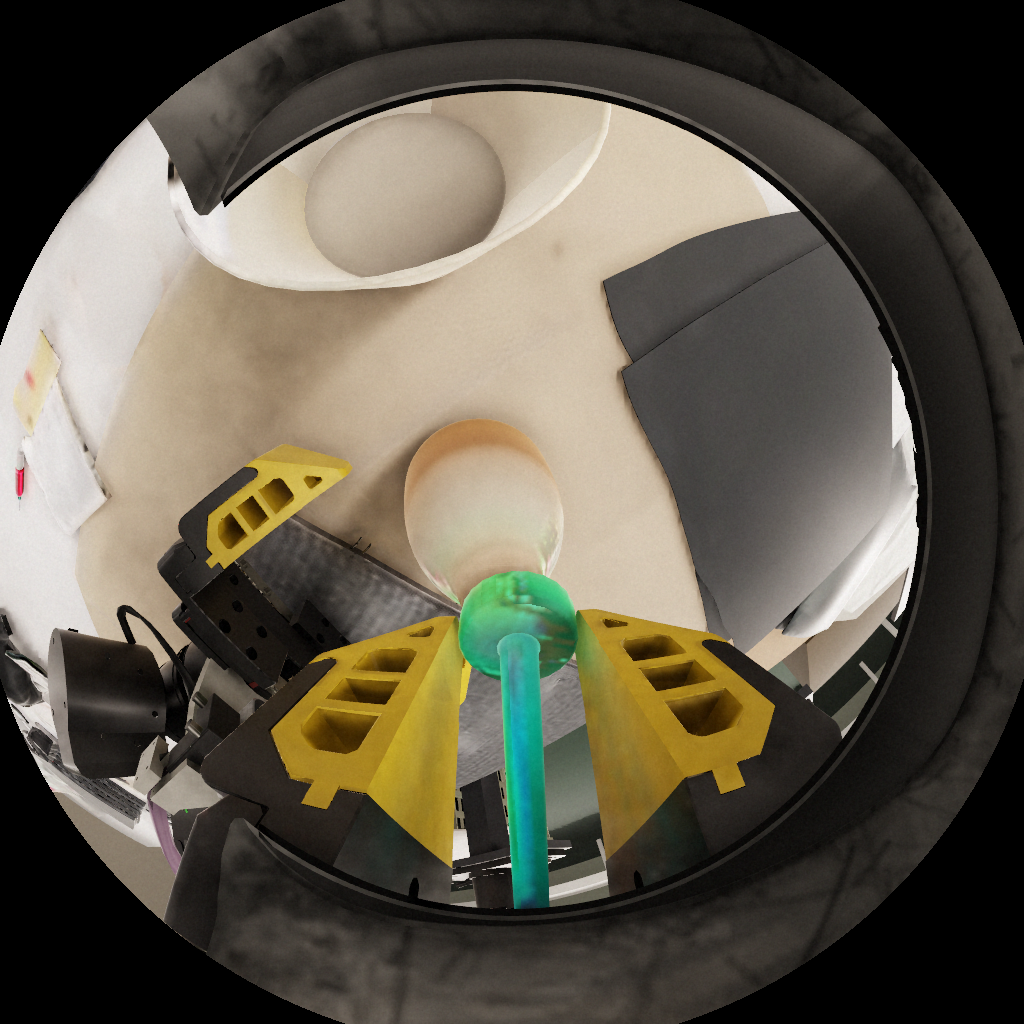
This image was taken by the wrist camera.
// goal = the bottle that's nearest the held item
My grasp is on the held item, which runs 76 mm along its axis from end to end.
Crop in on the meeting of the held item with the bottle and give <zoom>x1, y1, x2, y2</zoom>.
<zoom>300, 440, 820, 960</zoom>
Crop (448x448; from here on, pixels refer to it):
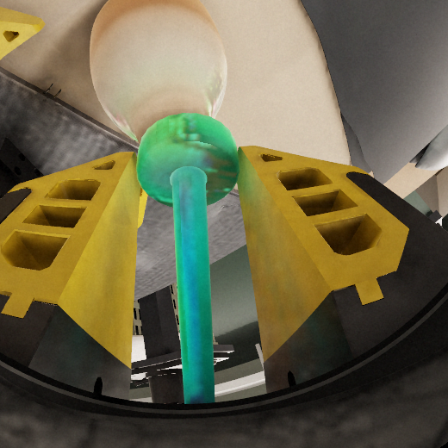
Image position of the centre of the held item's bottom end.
(187, 152)
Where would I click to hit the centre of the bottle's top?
(175, 139)
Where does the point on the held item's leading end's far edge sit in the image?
(195, 185)
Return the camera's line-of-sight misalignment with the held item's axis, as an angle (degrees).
40°
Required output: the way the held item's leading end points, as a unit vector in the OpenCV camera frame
[0.00, -0.40, 0.92]
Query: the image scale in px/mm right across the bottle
3.0
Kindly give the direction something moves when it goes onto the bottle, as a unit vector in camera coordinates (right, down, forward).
[-0.17, -0.45, 0.87]
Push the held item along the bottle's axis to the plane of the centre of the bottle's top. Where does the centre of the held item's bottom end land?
(185, 142)
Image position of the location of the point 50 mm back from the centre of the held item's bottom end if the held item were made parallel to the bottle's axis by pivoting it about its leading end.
(228, 294)
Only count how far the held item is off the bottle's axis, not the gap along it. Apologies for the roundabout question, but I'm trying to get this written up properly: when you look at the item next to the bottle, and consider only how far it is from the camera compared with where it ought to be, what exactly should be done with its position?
Move it closer to the camera
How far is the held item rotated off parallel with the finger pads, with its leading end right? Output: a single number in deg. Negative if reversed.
+1
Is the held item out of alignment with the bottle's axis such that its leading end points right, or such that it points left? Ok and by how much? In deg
Right, 9°
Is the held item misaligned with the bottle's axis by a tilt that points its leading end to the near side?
No
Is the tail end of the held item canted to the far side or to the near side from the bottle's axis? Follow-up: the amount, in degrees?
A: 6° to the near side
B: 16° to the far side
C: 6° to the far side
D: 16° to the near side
A
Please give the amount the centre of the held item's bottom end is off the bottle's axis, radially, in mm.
3.7 mm
